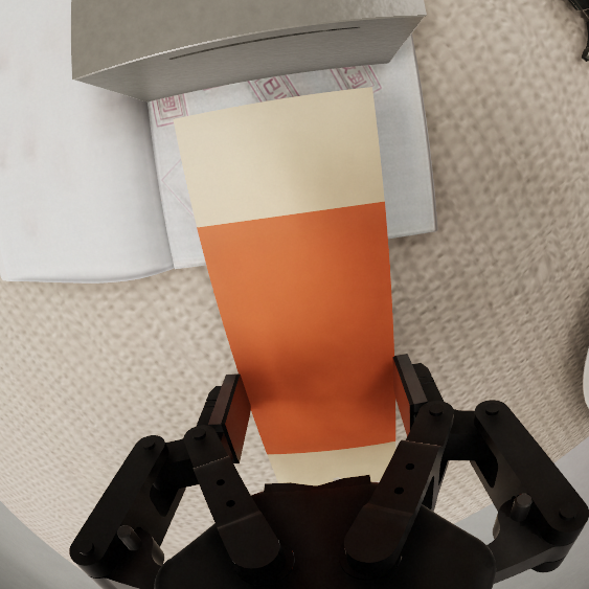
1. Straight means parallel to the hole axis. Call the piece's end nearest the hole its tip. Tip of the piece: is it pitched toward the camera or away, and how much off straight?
Toward, 10°
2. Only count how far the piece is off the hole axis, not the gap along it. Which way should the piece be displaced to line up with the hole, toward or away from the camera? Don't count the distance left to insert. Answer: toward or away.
away
